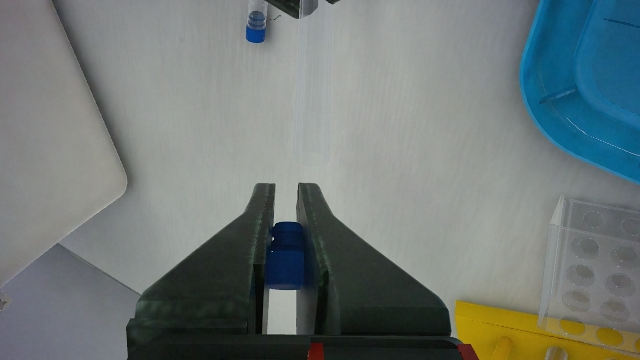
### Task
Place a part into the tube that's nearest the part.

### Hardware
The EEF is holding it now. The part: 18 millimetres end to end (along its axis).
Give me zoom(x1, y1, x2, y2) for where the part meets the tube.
zoom(170, 120, 380, 330)
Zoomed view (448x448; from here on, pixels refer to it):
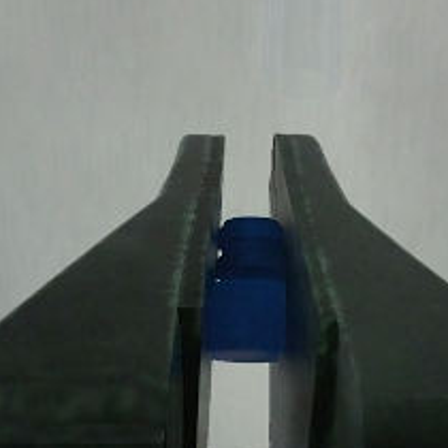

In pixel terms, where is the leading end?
[252, 223]

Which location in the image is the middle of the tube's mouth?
[300, 81]

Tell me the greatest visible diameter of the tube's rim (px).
71

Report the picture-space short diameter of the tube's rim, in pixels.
29

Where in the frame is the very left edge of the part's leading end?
[214, 223]

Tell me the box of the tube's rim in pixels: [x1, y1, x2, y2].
[265, 67, 336, 95]

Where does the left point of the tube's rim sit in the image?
[264, 80]

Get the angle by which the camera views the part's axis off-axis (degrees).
75

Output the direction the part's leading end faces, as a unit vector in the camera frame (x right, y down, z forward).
[0.00, -0.94, 0.34]

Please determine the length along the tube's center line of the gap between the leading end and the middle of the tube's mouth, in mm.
23

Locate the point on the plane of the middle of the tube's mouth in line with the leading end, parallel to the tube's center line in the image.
[259, 71]

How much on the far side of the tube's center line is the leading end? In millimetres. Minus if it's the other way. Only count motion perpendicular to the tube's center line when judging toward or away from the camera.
-3

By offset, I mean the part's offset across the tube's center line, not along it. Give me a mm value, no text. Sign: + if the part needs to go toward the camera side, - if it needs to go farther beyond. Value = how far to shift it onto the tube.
-3

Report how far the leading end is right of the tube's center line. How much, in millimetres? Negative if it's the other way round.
-6

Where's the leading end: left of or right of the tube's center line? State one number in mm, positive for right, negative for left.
-6

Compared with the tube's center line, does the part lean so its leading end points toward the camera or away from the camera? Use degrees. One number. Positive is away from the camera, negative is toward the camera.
-2

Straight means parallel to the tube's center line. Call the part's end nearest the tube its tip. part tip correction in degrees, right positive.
2

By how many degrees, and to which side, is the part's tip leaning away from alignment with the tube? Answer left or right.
2 degrees, left

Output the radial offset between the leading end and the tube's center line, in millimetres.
7
